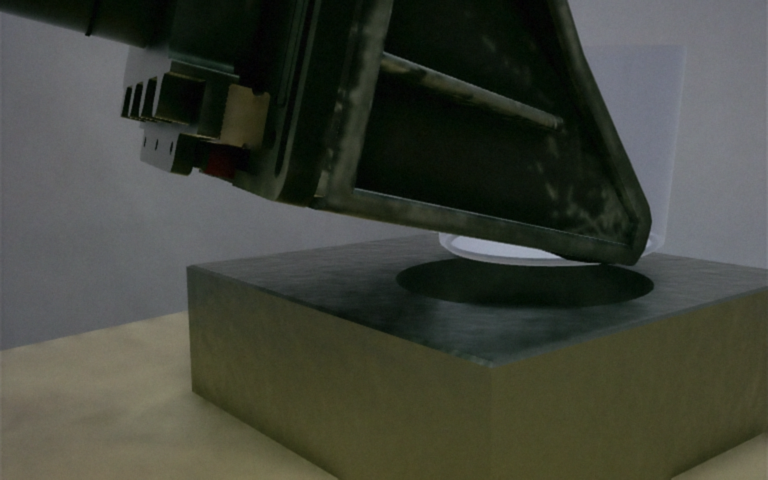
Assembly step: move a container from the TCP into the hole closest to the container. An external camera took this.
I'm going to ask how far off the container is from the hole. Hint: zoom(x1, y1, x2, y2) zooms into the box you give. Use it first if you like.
zoom(308, 0, 768, 460)
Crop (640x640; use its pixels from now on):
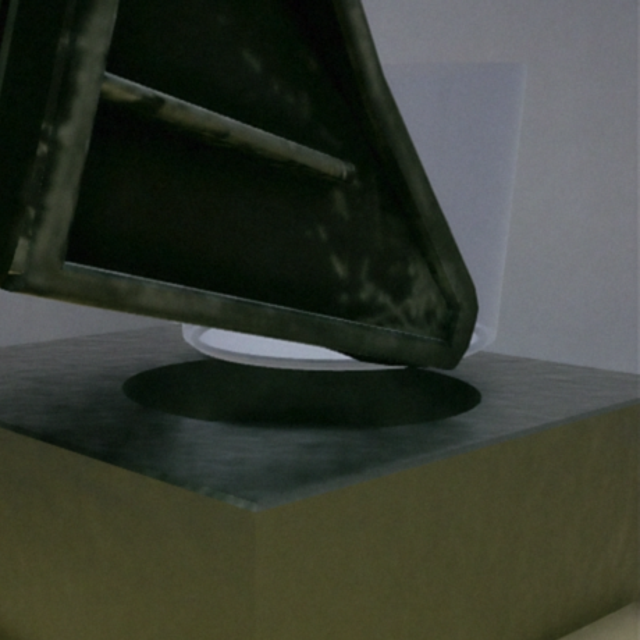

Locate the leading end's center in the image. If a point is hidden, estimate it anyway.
(335, 340)

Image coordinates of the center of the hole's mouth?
(297, 387)

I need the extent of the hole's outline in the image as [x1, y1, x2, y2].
[122, 356, 480, 429]

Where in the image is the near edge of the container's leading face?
(337, 373)

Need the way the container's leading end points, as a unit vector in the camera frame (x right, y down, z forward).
[0.04, 0.98, 0.17]

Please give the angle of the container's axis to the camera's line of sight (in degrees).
79

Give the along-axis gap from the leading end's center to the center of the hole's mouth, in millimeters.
4.2

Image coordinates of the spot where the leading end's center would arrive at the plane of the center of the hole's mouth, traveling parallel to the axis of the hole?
(335, 364)

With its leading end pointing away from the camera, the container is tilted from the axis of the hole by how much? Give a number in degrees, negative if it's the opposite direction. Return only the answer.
1

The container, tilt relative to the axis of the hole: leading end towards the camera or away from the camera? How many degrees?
1° away

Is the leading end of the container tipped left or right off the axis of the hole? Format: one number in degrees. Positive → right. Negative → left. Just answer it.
1

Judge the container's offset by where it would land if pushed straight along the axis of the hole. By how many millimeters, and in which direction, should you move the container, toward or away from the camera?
20.6 mm toward the camera

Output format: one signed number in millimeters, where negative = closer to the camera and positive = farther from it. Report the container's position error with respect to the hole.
20.6

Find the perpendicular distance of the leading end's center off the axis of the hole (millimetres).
21.5
